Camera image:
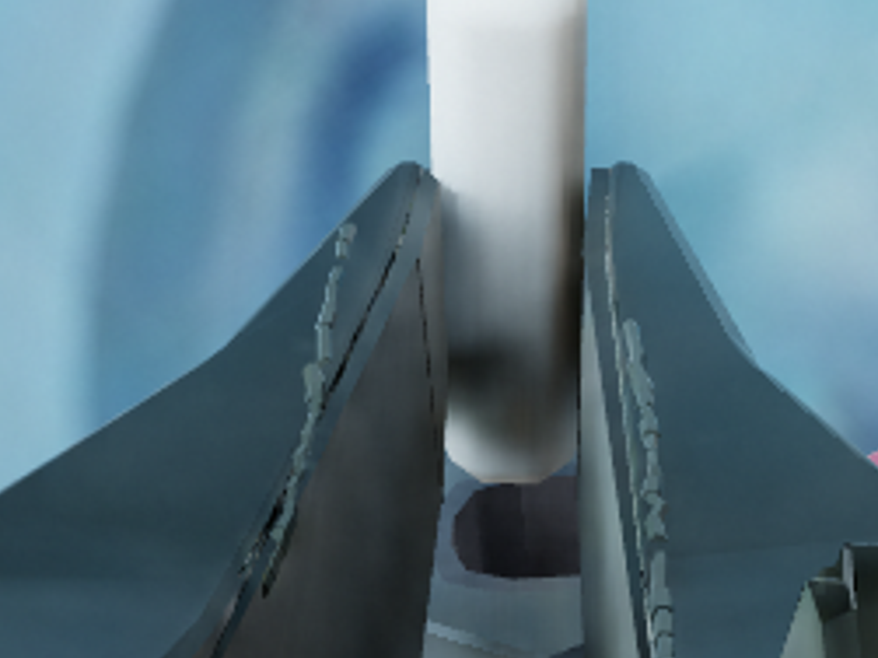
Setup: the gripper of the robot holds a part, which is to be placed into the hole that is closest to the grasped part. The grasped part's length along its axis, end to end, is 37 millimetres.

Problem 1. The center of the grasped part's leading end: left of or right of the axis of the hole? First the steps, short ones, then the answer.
Leading end at [512, 459], hole at [555, 524]
Gap along the axis ≈ 2.7 mm
Pushed straight in, it lands at [516, 498]
Its miss has a component of 36.5 px left
Scale that way ≈ 16.58 px/mm
Offset = 36.5 / 16.58 = 2.2 mm
Answer: Left
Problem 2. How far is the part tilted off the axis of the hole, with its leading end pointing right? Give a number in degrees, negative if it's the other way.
-4
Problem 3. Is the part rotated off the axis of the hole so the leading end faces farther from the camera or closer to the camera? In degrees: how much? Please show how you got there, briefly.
If it were straight, the part would be seen about 59° from end-on
It's seen about 45° from end-on
Its tail end leans 59 - 45 = 14° closer to the camera, so its leading end points farther from the camera
Answer: 14° farther
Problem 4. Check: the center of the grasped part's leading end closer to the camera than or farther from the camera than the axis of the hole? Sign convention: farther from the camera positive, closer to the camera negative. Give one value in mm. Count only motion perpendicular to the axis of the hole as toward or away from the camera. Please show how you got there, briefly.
Leading end at [512, 459], hole at [555, 524]
Gap along the axis ≈ 2.7 mm
Pushed straight in, it lands at [516, 498]
Its miss has a component of 30.8 px farther from the camera
Scale that way ≈ 9.0 px/mm
Offset = 30.8 / 9.0 = 3.4 mm
Answer: +3.4
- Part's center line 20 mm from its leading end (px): [509, 202]
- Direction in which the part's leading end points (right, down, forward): [0.00, 0.85, 0.53]
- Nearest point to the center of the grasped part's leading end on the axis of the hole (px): [551, 485]
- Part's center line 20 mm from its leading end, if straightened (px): [481, 157]
